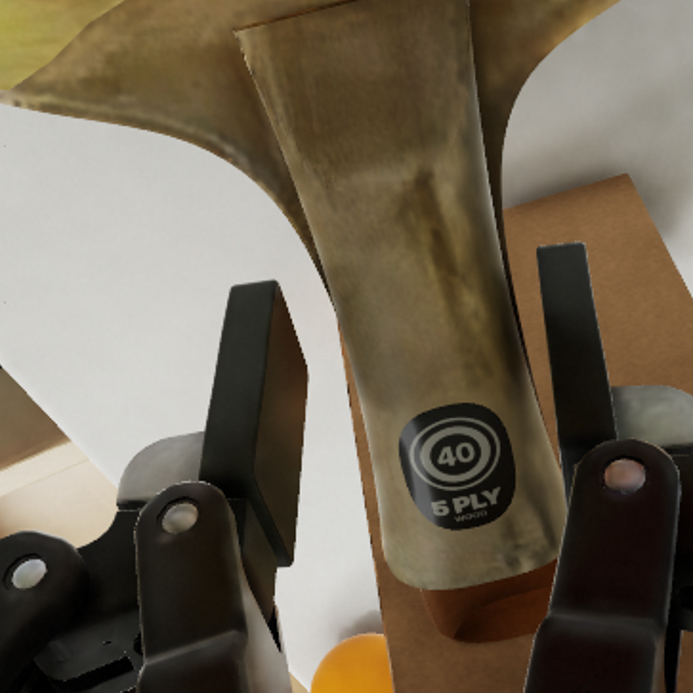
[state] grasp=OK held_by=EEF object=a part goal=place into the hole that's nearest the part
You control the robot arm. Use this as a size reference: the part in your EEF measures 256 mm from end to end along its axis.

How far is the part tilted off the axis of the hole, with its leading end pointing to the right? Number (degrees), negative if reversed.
-5
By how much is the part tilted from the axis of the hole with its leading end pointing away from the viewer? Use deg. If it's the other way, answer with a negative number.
-2
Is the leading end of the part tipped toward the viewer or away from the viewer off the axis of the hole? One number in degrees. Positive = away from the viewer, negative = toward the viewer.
-2
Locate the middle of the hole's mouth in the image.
(515, 570)
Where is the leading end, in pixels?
(478, 530)
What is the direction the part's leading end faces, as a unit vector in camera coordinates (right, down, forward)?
[0.20, 0.77, 0.60]
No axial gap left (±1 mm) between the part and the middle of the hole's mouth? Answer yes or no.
no
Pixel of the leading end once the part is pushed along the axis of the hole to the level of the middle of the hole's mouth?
(494, 576)
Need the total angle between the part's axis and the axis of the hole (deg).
5 degrees
